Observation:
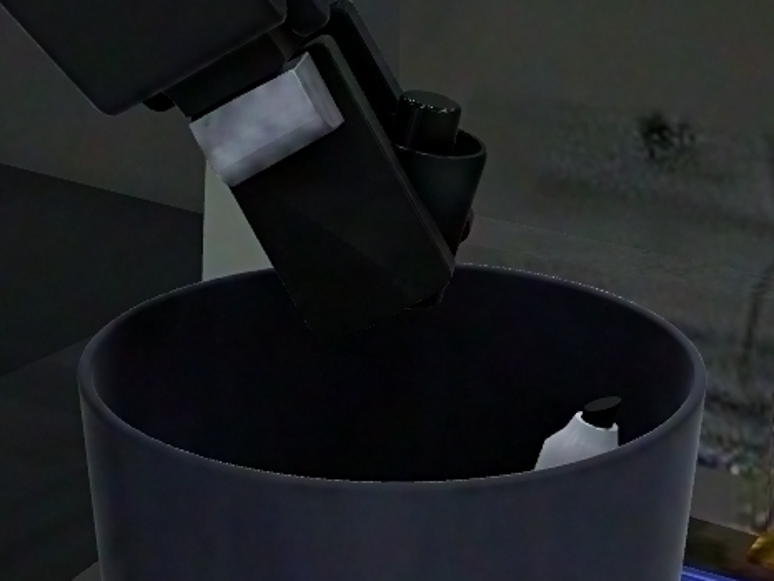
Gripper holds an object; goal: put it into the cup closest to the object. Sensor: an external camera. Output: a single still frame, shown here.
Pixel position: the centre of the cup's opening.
[391, 359]
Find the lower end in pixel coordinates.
[386, 288]
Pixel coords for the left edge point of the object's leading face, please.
[330, 275]
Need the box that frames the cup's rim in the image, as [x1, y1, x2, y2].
[91, 262, 692, 480]
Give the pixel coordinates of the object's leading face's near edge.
[385, 307]
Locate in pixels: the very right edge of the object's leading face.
[441, 300]
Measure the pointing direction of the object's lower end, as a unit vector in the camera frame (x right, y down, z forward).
[-0.21, 0.92, 0.33]
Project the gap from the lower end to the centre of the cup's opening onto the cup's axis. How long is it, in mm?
10.7 mm
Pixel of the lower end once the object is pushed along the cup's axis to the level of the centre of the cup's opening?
[385, 359]
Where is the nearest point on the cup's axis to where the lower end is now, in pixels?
[391, 288]
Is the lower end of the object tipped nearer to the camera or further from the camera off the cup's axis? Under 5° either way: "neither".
neither
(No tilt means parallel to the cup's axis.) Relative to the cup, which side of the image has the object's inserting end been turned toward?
Left
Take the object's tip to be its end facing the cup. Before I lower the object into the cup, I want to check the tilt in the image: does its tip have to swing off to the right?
Yes
